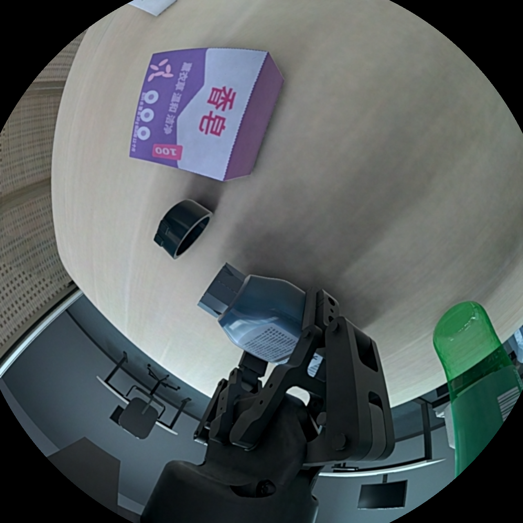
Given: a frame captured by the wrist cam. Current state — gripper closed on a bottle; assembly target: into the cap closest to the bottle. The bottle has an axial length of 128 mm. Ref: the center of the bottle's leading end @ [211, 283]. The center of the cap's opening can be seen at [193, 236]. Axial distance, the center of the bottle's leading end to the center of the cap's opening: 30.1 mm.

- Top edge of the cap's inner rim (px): [209, 217]
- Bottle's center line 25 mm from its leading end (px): [241, 304]
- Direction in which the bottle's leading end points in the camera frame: [-0.79, -0.59, -0.16]
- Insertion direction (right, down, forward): [-0.75, -0.64, -0.13]
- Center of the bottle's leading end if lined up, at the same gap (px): [226, 264]
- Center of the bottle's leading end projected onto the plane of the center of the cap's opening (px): [177, 254]
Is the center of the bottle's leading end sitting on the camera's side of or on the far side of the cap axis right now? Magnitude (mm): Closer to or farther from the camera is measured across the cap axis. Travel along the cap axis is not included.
Unclear from this view: probably between 9 mm to the camera's side and 5 mm to the far side. I'd look again from closer, or from another side.
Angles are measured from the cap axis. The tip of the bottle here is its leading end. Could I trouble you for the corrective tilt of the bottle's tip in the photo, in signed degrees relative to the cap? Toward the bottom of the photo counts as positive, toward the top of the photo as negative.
-4°
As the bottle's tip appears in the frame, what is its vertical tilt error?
Tip tilted down
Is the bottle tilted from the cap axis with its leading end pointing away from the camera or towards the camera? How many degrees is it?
1 deg towards
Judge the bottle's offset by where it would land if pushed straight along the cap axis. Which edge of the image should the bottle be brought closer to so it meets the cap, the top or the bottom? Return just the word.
top
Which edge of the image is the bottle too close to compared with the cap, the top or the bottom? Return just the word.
bottom
